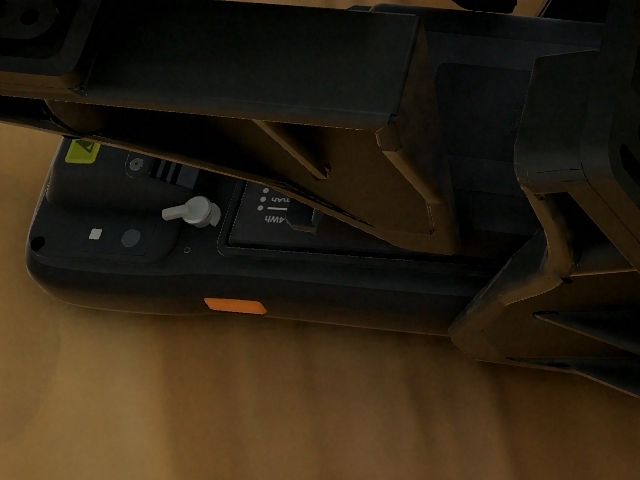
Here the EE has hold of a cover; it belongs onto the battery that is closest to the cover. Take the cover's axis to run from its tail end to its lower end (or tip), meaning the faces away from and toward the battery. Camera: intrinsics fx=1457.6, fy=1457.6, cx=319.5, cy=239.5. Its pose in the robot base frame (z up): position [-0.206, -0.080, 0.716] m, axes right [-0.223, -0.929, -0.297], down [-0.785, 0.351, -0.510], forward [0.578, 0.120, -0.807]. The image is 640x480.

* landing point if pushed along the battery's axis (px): (528, 165)
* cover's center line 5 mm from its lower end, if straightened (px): (515, 125)
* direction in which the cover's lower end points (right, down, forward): [0.15, 0.50, 0.85]
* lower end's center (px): (519, 138)
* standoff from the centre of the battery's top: 10.3 mm
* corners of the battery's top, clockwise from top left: (283, 64), (578, 74), (535, 265), (224, 238)
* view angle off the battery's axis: 38°
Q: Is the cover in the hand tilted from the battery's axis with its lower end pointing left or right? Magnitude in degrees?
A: left, 8°
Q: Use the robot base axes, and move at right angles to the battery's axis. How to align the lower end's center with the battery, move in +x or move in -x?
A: +x
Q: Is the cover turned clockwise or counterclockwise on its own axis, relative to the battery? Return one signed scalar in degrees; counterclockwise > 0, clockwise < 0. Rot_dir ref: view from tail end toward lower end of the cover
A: 1
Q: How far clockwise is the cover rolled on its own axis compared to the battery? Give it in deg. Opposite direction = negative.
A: -1
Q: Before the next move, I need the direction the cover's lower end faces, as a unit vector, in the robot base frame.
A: [0.07, 0.14, -0.99]
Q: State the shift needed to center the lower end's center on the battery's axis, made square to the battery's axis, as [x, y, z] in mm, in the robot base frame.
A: [14.8, 26.3, 0.0]
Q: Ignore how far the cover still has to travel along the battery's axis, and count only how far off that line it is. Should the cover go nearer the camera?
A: No
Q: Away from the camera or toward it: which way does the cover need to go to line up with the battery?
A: away
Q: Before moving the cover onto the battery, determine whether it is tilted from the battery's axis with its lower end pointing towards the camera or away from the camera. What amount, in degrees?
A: away, 4°
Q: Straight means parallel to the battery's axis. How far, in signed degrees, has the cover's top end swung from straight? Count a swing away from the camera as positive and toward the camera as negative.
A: -4°
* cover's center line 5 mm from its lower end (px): (518, 125)
